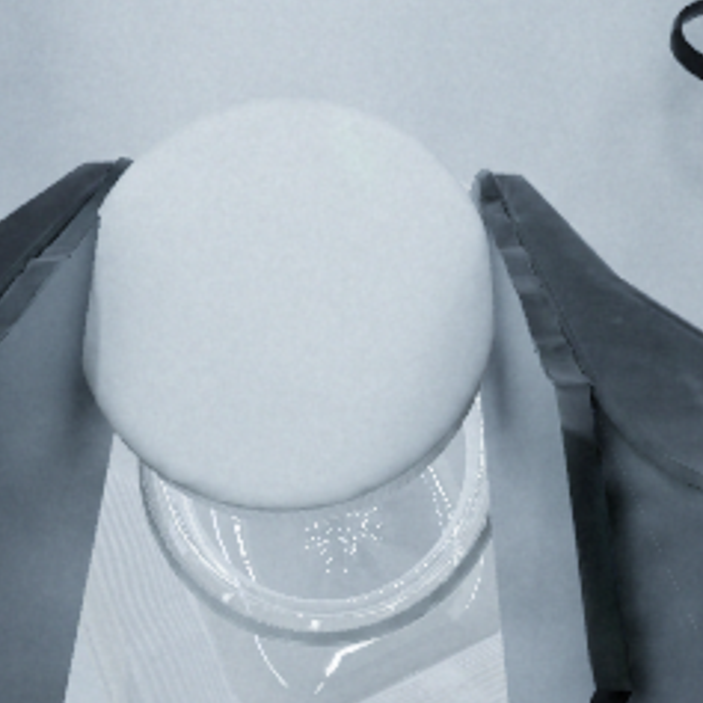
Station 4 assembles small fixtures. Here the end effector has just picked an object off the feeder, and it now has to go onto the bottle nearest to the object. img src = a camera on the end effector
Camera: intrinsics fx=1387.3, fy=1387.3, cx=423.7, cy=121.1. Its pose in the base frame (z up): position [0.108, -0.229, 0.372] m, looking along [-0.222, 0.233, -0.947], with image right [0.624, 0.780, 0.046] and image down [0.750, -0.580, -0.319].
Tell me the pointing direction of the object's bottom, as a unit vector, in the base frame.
[0.02, -0.01, -1.00]
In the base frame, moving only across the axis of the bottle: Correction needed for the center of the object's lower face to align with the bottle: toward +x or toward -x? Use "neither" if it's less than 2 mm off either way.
+x
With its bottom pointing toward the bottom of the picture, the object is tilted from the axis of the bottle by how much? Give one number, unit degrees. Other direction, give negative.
1
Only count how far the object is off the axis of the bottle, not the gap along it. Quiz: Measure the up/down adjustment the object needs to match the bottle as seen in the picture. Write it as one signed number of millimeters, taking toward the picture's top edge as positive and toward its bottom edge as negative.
-10.7 mm
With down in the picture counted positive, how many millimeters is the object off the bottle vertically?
-10.7 mm
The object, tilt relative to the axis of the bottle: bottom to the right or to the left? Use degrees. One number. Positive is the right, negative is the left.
0
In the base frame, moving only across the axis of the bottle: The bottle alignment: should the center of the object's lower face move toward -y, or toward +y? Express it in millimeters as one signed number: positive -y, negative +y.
4.3
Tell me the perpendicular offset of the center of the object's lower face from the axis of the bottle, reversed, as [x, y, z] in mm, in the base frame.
[10.3, -4.3, 0.0]
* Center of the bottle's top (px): x=323, y=436
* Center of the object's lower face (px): x=293, y=318
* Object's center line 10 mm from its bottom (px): x=287, y=295
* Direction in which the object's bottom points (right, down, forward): [-0.04, 0.34, 0.94]
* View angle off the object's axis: 12 degrees
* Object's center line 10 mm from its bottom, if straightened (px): x=288, y=298
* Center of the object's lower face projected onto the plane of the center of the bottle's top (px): x=296, y=330
